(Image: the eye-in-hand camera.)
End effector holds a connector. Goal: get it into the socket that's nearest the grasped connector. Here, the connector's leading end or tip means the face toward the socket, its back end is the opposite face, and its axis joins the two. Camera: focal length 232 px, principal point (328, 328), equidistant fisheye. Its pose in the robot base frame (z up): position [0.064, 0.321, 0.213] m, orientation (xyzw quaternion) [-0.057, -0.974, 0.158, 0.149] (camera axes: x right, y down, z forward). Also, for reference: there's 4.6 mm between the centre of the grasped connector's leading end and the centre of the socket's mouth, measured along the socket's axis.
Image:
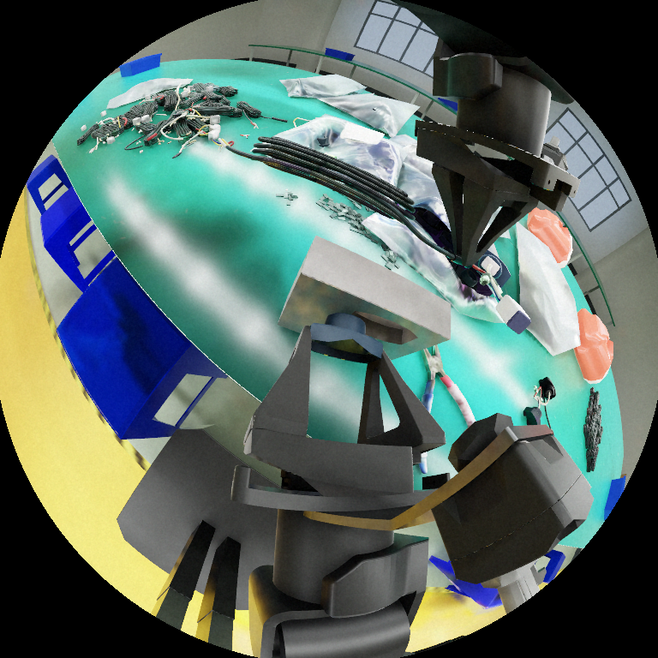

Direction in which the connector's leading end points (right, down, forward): [0.16, -0.91, 0.37]
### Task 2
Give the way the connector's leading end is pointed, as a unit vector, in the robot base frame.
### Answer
[-0.33, -0.94, 0.00]
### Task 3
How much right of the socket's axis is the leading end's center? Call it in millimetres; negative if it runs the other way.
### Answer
-26
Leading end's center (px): (346, 320)
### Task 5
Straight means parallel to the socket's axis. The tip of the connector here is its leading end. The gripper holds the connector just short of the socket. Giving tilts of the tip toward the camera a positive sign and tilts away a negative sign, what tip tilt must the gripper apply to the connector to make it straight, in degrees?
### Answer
-2°
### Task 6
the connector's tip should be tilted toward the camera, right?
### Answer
no
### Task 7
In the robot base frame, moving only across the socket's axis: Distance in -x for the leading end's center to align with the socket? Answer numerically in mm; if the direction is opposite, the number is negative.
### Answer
27
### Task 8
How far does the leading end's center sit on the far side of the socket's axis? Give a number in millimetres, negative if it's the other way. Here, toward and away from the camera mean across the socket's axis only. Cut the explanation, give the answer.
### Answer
-14
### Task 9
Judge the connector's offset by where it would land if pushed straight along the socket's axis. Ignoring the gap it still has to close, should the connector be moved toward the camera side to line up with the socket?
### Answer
No
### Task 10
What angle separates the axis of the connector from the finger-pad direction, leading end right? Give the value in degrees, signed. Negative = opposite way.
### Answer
0
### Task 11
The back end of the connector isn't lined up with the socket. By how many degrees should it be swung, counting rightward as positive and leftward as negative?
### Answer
-4°
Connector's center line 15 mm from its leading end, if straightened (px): (341, 340)
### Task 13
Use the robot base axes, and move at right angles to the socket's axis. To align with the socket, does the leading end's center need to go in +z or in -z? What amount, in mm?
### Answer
4 mm -z
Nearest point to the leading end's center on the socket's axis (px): (380, 335)
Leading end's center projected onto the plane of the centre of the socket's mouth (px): (347, 314)
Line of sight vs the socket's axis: 65 degrees
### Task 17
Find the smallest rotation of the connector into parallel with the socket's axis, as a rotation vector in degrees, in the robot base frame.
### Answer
[0, 0, -4]
